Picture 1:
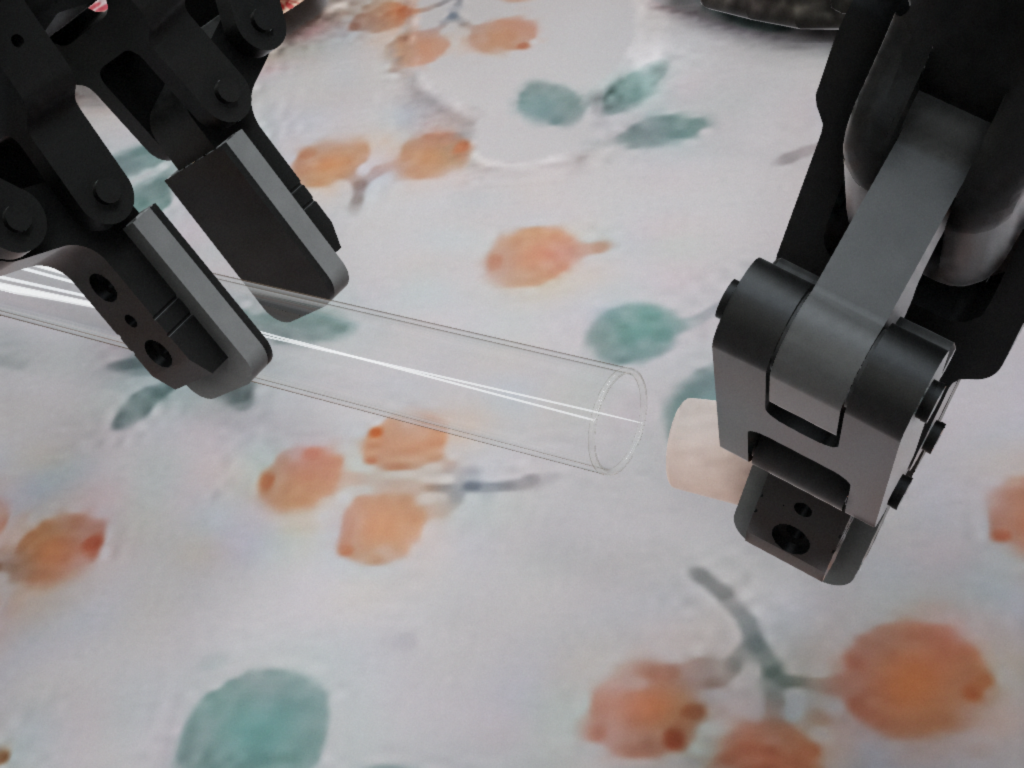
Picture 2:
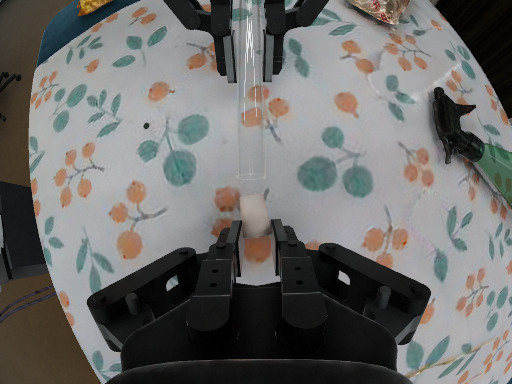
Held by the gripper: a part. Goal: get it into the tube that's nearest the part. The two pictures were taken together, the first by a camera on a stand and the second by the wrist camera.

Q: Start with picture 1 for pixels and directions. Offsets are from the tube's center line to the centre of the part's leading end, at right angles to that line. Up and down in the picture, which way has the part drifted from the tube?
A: Down

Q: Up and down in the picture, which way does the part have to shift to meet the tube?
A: Up

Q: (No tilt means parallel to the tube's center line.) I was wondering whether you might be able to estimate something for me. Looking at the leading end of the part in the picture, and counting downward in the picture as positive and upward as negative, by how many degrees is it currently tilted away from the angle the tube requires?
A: +3.3°

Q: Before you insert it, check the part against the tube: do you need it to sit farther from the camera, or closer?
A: Closer

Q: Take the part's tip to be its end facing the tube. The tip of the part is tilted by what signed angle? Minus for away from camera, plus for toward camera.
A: +8.1°

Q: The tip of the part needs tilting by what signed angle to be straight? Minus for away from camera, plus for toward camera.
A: -8.1°

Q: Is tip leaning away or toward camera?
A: toward
